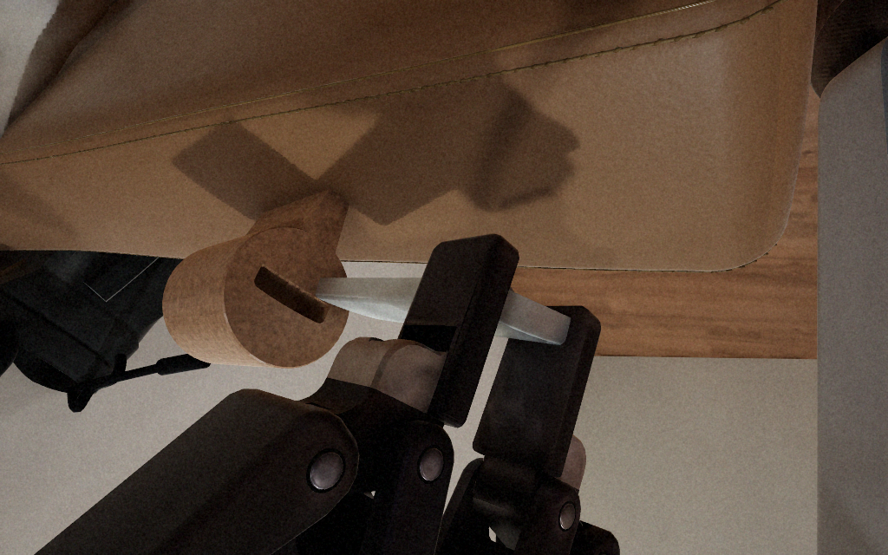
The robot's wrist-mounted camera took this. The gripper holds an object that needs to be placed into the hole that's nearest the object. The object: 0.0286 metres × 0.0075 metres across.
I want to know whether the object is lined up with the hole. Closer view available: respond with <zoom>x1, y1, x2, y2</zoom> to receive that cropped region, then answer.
<zoom>210, 90, 670, 550</zoom>
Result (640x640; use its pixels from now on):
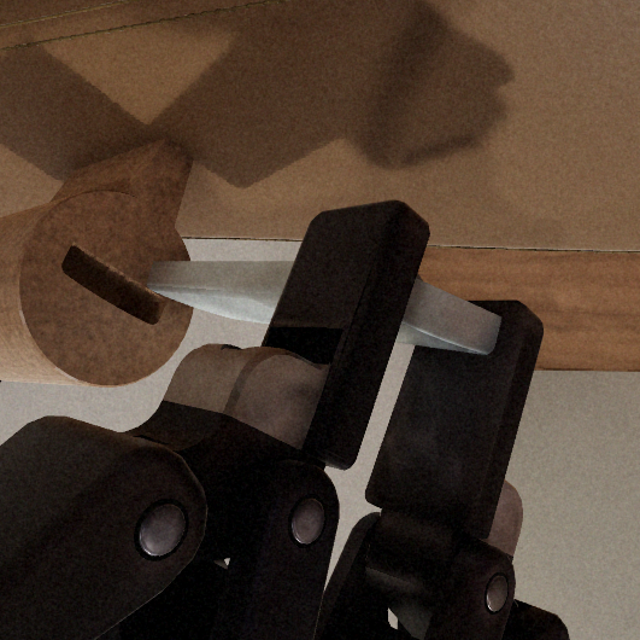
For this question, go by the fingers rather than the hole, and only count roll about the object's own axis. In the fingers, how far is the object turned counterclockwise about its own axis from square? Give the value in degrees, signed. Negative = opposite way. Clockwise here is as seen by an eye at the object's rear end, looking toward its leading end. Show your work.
Across its leading end, its midline runs from [193, 307] to [202, 279]
Square in the fingers, that would run from [191, 306] to [204, 280]
So it's rolled about 10° counterclockwise
So: 10
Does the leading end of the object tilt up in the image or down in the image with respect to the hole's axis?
Up
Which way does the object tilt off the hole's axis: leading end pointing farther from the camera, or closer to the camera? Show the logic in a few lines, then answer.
If it were straight, the object would be seen about 37° from end-on
It's seen about 25° from end-on
Its rear end leans 37 - 25 = 12° closer to the camera, so its leading end points farther from the camera
So: Farther
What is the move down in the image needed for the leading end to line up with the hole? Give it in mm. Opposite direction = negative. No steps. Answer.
-3.6
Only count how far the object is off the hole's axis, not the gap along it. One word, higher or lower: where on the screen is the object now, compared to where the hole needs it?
lower
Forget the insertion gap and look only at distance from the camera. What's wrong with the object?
Too far from the camera.
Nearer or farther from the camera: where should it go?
nearer
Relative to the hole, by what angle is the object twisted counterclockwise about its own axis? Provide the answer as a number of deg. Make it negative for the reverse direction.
10
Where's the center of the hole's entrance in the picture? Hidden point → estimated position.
[115, 287]
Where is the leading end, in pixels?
[197, 293]
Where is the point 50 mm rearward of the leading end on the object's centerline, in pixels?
[301, 302]
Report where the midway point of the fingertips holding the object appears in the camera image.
[429, 265]
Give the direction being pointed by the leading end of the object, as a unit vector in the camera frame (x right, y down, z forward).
[-0.57, 0.00, 0.82]
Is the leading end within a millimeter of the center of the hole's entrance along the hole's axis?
No
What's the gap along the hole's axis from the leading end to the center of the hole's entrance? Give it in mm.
5.9 mm
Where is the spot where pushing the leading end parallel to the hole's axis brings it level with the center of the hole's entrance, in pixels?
[184, 294]
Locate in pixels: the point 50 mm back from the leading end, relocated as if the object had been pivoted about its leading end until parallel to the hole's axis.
[340, 280]
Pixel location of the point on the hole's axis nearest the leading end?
[128, 285]
